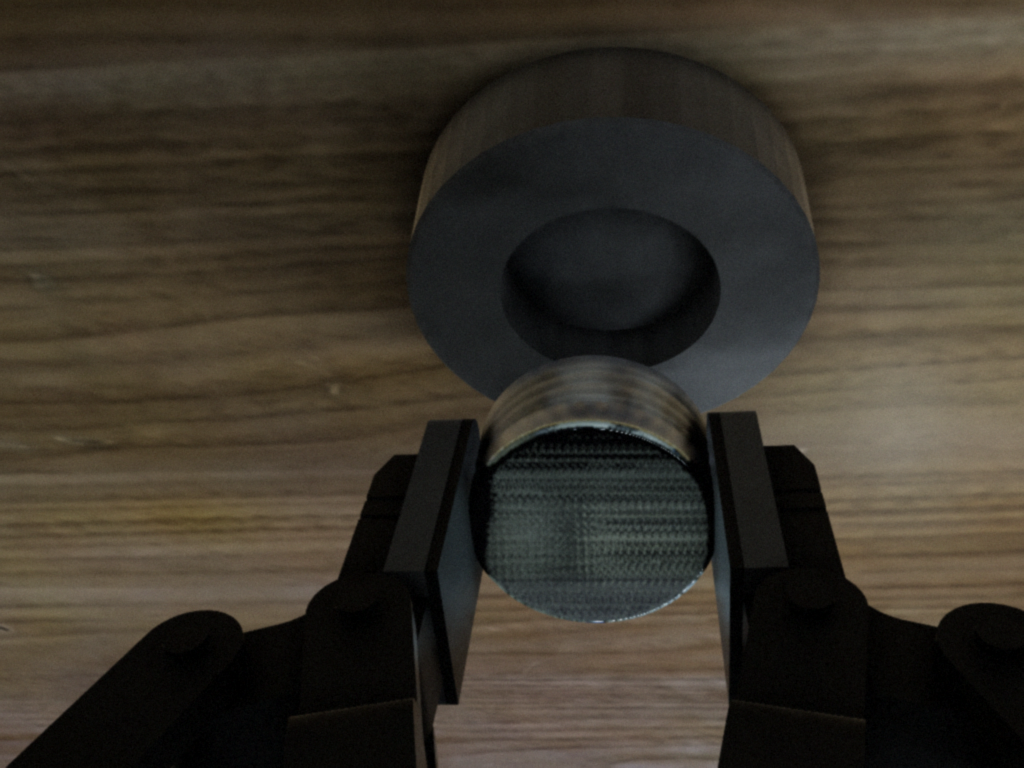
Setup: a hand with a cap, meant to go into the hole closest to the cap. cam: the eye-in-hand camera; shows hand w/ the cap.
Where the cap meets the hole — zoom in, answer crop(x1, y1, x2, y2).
crop(240, 110, 850, 720)
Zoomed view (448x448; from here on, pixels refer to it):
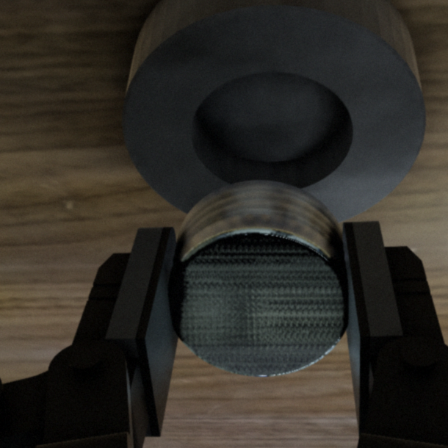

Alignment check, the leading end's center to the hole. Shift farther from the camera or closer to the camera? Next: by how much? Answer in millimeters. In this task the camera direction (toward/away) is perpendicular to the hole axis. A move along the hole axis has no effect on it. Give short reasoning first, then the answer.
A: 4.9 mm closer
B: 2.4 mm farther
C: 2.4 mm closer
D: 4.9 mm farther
Leading end at [260, 254], hole at [271, 136]
Gap along the axis ≈ 31.2 mm
Pushed straight in, it lands at [262, 151]
Its miss has a component of 15.6 px farther from the camera
Scale that way ≈ 3.2 px/mm
Offset = 15.6 / 3.2 = 4.9 mm
Answer: A

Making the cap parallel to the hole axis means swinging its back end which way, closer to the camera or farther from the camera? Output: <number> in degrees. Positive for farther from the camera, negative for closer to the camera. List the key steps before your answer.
Leading end at [260, 254]
10 mm back along its center line: [259, 282]
If it were straight, that would be at [259, 292]
The difference has a component of 8.5 px closer to the camera
At about 3.1 px/mm, that's 8.5 / 3.1 = 2.7 mm
Its back end leans asin(2.7 / 10) = 16° that way, so its leading end points farther from the camera
Answer: +16

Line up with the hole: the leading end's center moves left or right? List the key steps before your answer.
Leading end at [260, 254], hole at [271, 136]
Gap along the axis ≈ 31.2 mm
Pushed straight in, it lands at [262, 151]
Its miss has a component of 8.8 px left
Scale that way ≈ 4.32 px/mm
Offset = 8.8 / 4.32 = 2.0 mm
Answer: Right
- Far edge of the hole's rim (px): [270, 192]
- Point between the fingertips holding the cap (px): [259, 279]
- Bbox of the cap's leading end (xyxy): [176, 180, 345, 320]
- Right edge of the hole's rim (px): [352, 137]
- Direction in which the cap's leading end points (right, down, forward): [0.09, -0.50, 0.86]
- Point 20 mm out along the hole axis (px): [270, 199]
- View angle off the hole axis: 42°
